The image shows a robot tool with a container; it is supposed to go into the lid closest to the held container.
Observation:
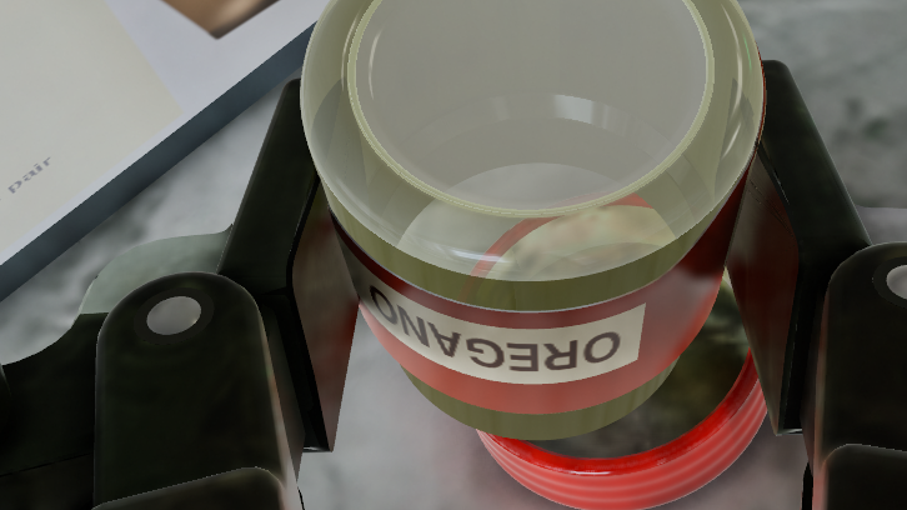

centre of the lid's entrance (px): (604, 318)
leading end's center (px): (537, 291)
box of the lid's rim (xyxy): [461, 198, 755, 459]
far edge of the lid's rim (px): (562, 206)
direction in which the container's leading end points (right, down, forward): [0.02, 0.53, 0.85]
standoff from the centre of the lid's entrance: 8 mm
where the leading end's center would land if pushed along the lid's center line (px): (549, 322)
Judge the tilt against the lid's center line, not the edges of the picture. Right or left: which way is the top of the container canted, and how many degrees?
Right, 9 degrees
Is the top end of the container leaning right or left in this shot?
Right.
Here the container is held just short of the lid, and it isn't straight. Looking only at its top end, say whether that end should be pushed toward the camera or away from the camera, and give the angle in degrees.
Away from the camera, 8°
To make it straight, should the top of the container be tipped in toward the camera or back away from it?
It should be tipped 8 degrees back away from the camera.
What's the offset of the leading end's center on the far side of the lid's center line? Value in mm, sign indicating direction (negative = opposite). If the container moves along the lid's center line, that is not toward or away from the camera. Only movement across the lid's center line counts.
+2
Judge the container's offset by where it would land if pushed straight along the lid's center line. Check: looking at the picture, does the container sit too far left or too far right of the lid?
Too far left
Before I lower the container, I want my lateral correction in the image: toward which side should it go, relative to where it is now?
The right.
